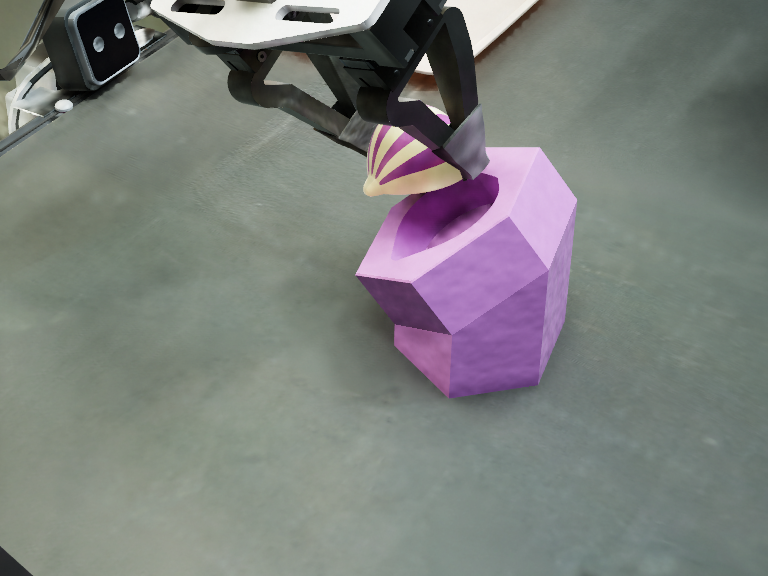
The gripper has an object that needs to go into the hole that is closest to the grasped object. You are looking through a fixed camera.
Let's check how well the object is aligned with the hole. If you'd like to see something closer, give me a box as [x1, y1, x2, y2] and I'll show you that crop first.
[270, 100, 530, 360]
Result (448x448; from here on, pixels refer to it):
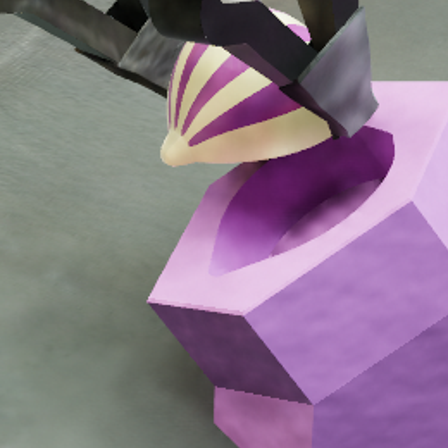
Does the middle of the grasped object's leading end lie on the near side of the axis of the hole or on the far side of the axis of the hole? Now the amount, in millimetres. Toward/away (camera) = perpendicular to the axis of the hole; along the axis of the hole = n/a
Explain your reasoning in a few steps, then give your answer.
Leading end at (263, 123), hole at (302, 191)
Gap along the axis ≈ 9.3 mm
Pushed straight in, it lands at (283, 150)
Its miss has a component of 44.0 px to the far side
Scale that way ≈ 1.45 px/mm
Offset = 44.0 / 1.45 = 30.3 mm
So: 30.3 mm to the far side
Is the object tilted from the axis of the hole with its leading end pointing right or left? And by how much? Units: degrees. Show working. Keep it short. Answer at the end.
Leading end at (263, 123)
10 mm back along its center line: (252, 88)
If it were straight, that would be at (240, 93)
The difference has a component of 12.9 px right
At about 3.96 px/mm, that's 12.9 / 3.96 = 3.3 mm
Its rear end leans asin(3.3 / 10) = 19° that way, so its leading end points left
So: 19° left
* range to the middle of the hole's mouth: 68.0 cm
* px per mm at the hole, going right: 4.1
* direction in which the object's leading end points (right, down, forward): [0.27, 0.86, 0.44]
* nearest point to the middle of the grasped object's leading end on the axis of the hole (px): (281, 163)
